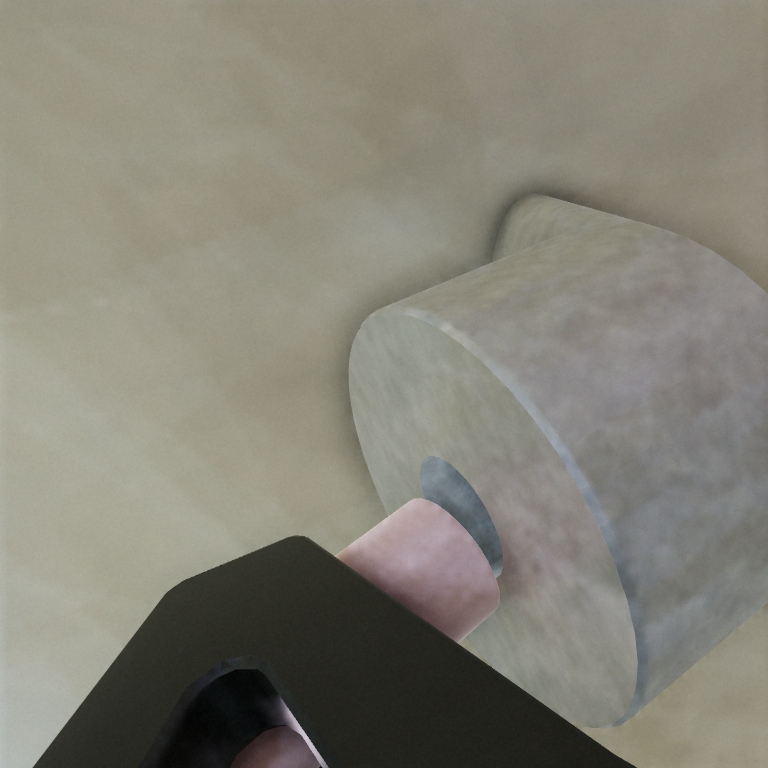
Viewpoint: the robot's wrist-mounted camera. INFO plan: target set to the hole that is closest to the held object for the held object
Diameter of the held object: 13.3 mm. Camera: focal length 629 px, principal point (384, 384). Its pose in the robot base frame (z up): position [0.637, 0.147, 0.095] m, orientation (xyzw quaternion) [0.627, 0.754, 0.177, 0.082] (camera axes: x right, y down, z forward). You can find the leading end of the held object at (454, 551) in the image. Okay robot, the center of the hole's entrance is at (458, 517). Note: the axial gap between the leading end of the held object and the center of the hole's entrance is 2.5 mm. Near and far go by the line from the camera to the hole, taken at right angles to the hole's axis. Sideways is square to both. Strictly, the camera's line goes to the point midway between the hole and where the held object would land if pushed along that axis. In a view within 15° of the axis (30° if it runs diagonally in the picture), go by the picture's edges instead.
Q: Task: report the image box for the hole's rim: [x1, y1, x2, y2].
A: [420, 456, 503, 578]
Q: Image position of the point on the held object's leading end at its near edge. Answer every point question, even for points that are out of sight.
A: (477, 539)
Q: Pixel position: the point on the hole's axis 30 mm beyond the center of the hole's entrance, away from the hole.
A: (179, 682)
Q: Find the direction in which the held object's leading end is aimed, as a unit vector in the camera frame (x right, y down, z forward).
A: [0.78, -0.48, 0.40]
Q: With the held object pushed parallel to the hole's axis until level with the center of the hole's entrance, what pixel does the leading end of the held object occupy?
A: (473, 539)
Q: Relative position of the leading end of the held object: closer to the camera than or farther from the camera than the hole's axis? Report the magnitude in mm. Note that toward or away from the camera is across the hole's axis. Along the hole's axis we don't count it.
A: 0.4 mm closer
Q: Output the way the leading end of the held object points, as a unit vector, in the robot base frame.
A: [-0.46, 0.75, -0.48]
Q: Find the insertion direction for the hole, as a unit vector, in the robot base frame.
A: [-0.40, 0.82, -0.40]
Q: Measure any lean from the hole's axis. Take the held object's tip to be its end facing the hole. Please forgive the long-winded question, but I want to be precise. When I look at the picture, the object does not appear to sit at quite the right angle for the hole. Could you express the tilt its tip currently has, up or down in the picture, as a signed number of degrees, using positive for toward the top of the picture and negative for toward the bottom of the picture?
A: +7°
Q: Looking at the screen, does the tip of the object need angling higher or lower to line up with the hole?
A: Lower
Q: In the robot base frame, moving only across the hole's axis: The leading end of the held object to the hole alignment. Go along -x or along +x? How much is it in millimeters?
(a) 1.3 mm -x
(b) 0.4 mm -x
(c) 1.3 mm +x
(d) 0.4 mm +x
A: a
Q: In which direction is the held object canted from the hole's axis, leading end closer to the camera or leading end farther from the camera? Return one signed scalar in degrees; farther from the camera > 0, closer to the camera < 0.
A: 0
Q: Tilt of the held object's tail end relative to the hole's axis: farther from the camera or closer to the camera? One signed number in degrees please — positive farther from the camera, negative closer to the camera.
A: 0
